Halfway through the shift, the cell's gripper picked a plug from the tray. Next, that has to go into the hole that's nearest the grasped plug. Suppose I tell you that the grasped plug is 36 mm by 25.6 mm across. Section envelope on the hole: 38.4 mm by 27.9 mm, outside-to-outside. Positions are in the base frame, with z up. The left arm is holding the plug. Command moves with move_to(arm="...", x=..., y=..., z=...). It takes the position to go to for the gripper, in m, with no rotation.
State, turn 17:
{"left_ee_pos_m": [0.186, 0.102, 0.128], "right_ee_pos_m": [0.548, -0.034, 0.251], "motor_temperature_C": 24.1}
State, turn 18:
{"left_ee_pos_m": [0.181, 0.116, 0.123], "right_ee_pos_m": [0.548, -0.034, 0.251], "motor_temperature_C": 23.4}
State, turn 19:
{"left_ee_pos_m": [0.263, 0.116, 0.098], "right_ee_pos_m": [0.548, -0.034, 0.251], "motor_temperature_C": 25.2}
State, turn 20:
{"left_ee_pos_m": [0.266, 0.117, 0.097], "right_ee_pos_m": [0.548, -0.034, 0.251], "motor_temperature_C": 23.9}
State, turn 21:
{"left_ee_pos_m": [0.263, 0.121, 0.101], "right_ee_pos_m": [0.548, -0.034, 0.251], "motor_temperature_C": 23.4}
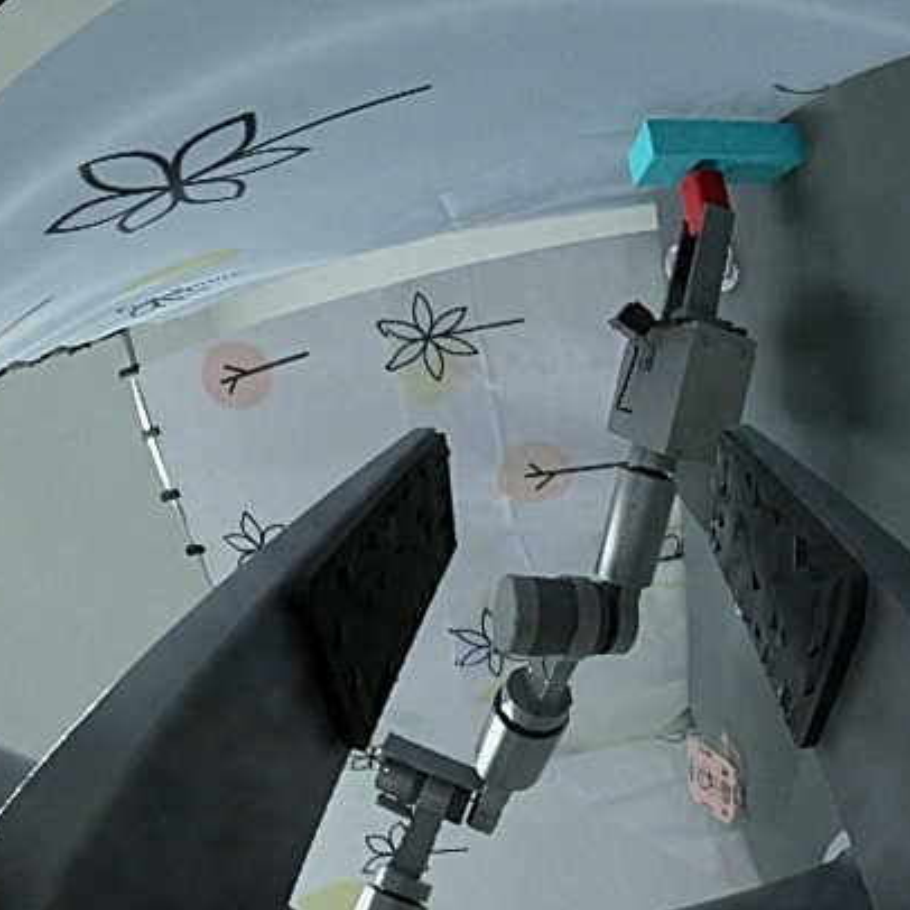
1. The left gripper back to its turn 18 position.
move_to(arm="left", x=0.181, y=0.116, z=0.123)
